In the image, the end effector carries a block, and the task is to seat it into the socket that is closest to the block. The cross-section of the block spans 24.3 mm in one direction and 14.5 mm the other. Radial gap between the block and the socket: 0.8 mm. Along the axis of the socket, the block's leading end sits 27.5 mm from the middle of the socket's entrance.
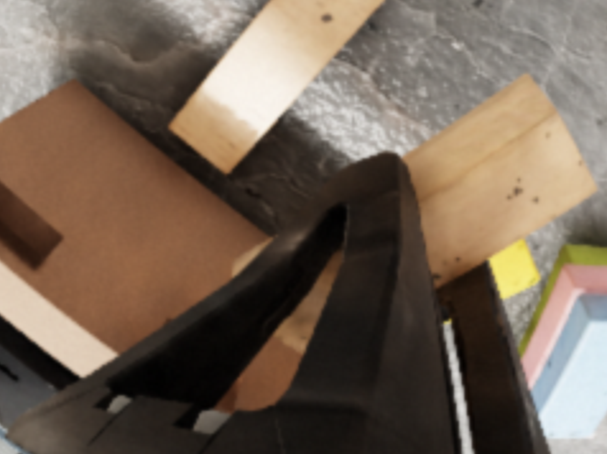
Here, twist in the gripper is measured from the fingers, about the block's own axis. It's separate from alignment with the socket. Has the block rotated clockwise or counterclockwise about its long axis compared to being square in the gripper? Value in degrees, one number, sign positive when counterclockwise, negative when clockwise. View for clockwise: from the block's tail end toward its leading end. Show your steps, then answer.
Across its leading end, its midline runs from [267, 284] to [267, 334]
Square in the fingers, that would run from [270, 287] to [265, 332]
So it's rolled about 7° counterclockwise
Final answer: 7

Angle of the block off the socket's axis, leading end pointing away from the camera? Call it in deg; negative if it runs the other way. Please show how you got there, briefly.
If it were straight, the block would be seen about 54° from end-on
It's seen about 58° from end-on
Its tail end leans 58 - 54 = 4° away from the camera, so its leading end points toward the camera
Final answer: -4

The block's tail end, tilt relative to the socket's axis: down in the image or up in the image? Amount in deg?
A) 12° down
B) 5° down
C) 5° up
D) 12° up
A

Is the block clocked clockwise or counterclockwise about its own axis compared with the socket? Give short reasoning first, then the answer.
Across its leading end, its midline runs from [267, 284] to [267, 334]
Matched to the socket, that would run from [273, 289] to [261, 329]
So it's rolled about 16° counterclockwise
Final answer: Counterclockwise
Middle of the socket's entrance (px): [198, 365]
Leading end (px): [267, 308]
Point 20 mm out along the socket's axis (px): [244, 327]
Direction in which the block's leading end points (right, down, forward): [-0.77, 0.56, 0.32]
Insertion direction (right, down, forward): [-0.62, 0.71, 0.33]
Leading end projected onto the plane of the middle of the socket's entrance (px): [202, 363]
